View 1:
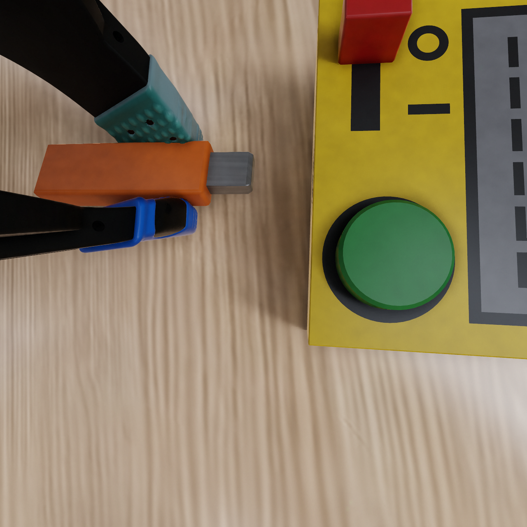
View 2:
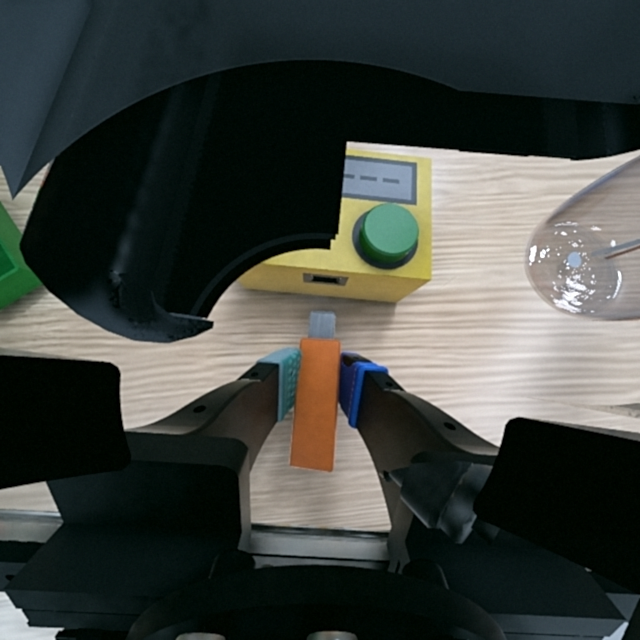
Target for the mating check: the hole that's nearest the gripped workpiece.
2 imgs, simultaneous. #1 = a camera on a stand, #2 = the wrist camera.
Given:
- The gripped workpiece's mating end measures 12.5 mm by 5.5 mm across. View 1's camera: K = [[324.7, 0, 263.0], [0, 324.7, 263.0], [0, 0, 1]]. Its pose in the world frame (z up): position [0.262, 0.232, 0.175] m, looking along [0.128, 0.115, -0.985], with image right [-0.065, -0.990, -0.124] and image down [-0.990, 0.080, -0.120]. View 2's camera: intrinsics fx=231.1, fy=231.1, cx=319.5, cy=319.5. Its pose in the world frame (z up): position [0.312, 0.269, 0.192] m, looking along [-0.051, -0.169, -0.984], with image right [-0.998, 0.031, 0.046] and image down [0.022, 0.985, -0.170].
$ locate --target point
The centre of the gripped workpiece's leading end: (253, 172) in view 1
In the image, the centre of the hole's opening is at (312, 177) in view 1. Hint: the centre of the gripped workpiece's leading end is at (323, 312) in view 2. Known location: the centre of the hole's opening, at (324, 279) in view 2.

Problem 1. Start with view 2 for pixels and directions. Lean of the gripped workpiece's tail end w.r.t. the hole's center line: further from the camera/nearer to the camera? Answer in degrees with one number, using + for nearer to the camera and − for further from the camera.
0

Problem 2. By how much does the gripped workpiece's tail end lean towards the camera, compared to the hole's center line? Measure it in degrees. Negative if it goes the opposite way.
0

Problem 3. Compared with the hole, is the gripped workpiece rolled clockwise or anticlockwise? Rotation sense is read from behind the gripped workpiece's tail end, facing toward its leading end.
anticlockwise

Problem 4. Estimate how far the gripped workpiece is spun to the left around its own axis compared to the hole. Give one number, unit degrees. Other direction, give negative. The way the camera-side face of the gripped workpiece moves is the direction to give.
11

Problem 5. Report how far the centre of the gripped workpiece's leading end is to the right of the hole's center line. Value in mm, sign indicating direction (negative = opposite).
0.5

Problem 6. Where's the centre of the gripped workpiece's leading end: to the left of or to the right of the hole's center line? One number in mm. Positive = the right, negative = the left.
0.5

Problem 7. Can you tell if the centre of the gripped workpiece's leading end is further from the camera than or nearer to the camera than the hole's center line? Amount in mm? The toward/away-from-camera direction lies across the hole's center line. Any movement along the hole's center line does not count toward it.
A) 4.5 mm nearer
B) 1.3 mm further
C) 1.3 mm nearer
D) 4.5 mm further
A

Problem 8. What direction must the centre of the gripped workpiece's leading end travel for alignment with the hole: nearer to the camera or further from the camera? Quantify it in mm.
4.5 mm further
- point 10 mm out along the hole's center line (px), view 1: (282, 177)
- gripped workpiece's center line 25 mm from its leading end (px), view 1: (178, 173)
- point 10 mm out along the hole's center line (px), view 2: (323, 297)
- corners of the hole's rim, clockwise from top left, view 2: (311, 276), (339, 278), (337, 283), (311, 280)
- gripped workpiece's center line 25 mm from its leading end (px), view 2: (319, 361)
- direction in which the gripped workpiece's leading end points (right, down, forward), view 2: [0.07, -0.98, 0.18]
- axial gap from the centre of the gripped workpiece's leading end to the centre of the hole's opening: 19.0 mm
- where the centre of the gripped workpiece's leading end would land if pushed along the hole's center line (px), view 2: (326, 276)
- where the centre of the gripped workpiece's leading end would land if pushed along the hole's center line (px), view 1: (313, 172)
